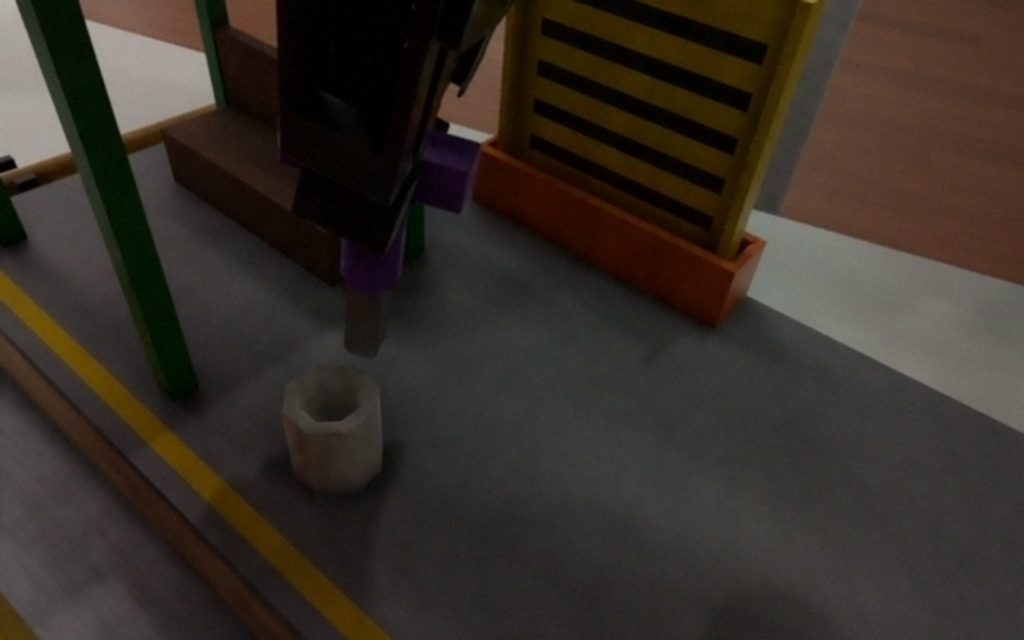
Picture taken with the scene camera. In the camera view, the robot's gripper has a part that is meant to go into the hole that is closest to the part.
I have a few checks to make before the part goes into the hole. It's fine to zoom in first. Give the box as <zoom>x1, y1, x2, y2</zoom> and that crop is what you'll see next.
<zoom>260, 240, 500, 480</zoom>
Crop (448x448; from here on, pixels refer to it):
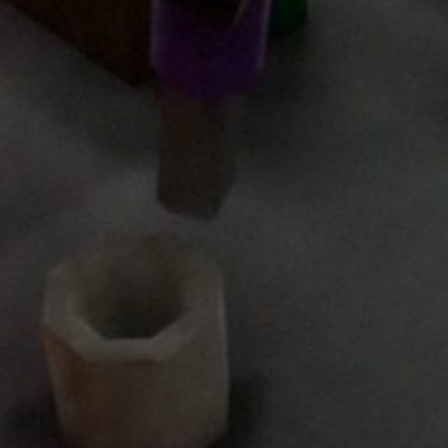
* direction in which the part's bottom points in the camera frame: [-0.20, 0.70, 0.68]
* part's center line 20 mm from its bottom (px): (204, 90)
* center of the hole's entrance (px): (132, 292)
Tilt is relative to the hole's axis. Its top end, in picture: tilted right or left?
right
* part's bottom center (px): (195, 203)
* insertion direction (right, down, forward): [-0.08, 0.74, 0.67]
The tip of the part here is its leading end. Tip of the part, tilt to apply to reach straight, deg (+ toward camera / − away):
4°
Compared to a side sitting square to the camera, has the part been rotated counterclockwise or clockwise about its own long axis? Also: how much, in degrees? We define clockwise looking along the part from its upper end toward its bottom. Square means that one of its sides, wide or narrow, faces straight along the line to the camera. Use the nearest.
clockwise, 16 degrees
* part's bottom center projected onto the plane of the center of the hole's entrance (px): (198, 245)
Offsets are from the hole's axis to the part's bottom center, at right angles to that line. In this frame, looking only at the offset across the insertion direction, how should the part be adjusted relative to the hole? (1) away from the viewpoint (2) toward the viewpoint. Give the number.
2
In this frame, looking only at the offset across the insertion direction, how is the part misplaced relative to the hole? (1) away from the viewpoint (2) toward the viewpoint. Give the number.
1
